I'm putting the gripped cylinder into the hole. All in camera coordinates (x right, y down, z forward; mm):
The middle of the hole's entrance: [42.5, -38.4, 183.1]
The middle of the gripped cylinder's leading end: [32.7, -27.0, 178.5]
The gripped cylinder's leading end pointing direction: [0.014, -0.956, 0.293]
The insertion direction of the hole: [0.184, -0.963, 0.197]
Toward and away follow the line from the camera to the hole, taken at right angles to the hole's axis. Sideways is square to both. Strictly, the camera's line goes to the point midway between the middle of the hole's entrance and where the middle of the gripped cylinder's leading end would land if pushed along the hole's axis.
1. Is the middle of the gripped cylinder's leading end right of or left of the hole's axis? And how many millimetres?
7.0 mm left
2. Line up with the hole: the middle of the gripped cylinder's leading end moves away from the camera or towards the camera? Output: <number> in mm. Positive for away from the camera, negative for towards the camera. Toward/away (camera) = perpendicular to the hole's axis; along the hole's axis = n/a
3.2
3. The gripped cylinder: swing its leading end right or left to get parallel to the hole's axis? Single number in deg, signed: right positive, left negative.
10
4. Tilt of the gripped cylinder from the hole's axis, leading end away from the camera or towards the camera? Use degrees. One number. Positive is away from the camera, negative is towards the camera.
4
